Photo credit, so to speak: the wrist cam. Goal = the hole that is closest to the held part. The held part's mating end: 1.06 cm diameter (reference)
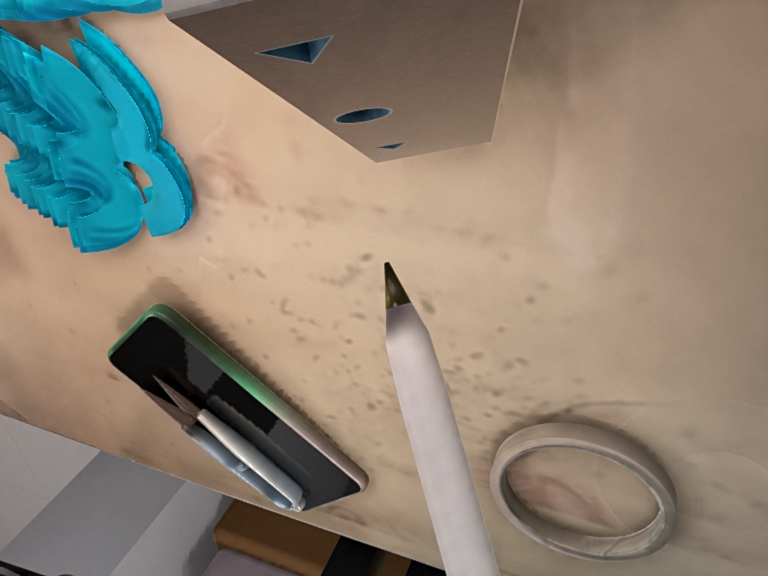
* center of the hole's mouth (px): [362, 115]
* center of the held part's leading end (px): [386, 262]
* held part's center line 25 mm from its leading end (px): [417, 374]
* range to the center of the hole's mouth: 13.2 cm

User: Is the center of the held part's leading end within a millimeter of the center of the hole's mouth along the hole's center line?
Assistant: no
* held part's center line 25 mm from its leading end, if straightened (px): [404, 374]
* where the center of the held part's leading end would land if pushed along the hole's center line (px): [362, 117]

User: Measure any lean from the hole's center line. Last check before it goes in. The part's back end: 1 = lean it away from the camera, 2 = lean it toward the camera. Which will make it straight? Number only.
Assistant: 1

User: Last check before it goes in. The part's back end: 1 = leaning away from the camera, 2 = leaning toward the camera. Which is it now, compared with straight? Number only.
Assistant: 2

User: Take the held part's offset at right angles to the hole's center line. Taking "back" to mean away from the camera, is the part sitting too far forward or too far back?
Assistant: too far back

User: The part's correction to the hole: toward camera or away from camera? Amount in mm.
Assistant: Toward camera, 2 mm.

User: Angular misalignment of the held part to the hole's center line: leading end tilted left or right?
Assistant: left

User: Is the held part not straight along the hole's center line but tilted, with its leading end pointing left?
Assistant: yes
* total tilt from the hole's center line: 11 deg
